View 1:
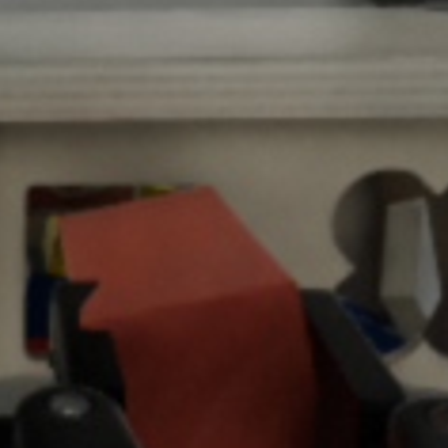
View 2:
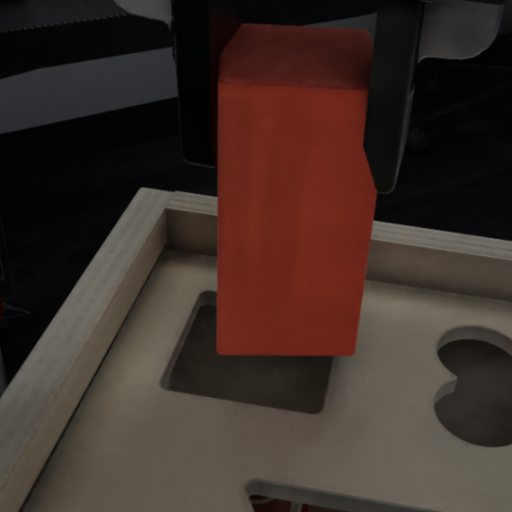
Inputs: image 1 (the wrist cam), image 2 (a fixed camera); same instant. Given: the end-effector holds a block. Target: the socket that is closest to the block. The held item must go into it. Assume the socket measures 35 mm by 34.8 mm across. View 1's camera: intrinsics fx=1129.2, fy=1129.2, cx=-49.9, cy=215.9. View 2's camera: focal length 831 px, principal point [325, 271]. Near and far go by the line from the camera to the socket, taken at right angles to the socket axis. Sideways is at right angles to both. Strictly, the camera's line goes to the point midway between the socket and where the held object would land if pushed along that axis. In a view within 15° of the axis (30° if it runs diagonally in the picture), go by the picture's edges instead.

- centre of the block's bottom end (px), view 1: [149, 273]
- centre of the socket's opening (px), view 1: [115, 273]
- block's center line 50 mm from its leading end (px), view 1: [193, 375]
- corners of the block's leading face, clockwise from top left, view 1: [55, 216], [211, 181], [241, 330], [88, 362]
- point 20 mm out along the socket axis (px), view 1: [127, 306]
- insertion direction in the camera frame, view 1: [0.03, -0.23, 0.97]
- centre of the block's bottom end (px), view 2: [283, 314]
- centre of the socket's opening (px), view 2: [256, 347]
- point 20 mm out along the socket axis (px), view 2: [260, 275]
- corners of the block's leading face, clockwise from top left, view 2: [218, 274], [341, 275], [355, 358], [216, 358]
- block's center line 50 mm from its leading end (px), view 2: [295, 104]
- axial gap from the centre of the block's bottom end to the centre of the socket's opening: 9 mm
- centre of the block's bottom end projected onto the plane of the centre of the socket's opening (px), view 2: [280, 344]
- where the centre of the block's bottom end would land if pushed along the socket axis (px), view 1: [142, 261]
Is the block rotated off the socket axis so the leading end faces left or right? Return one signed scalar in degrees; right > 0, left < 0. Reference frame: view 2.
1
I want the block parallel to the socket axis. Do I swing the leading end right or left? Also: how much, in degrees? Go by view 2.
left, 1 degree
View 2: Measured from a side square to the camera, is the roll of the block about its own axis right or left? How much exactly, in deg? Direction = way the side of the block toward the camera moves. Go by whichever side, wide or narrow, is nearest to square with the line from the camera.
right, 5 degrees
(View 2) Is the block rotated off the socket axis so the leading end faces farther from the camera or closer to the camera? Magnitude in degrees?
0 degrees
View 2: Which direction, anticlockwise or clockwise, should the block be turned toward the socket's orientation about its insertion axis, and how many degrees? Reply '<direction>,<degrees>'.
clockwise,13
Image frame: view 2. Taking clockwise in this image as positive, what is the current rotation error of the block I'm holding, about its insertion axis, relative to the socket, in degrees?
-13°
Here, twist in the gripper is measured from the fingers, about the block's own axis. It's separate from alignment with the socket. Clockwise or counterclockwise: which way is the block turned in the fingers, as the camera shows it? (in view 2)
counterclockwise
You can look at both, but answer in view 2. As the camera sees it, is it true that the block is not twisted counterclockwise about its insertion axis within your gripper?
No
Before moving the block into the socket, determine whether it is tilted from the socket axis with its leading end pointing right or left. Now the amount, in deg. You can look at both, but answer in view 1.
right, 1 degree
